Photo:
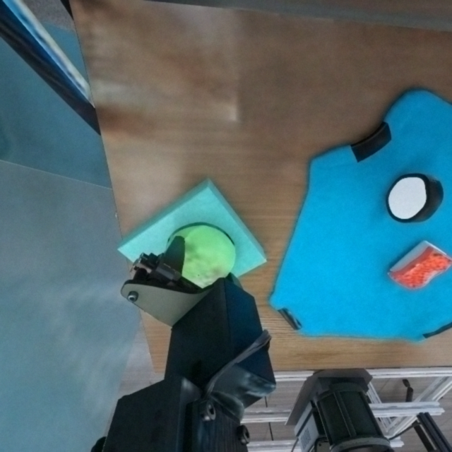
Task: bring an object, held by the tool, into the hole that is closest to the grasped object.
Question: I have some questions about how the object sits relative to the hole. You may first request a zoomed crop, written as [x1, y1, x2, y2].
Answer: [130, 190, 250, 310]
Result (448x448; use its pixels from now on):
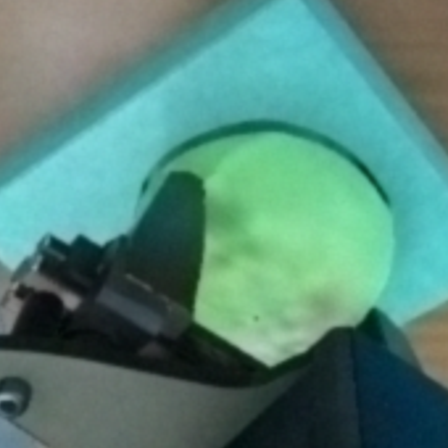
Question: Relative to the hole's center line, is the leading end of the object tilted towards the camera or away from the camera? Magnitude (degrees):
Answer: 0°
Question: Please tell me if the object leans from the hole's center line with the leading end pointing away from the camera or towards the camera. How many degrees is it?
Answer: 0°
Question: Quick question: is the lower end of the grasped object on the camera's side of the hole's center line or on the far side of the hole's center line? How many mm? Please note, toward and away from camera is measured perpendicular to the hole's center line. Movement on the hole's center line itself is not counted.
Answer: Camera's side, 3.6 mm
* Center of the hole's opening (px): (261, 234)
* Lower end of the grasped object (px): (263, 240)
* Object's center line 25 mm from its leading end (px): (255, 310)
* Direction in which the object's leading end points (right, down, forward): [-0.02, -0.51, 0.86]
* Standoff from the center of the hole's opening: 7.2 mm
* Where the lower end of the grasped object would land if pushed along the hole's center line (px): (265, 223)
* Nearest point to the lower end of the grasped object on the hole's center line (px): (260, 252)
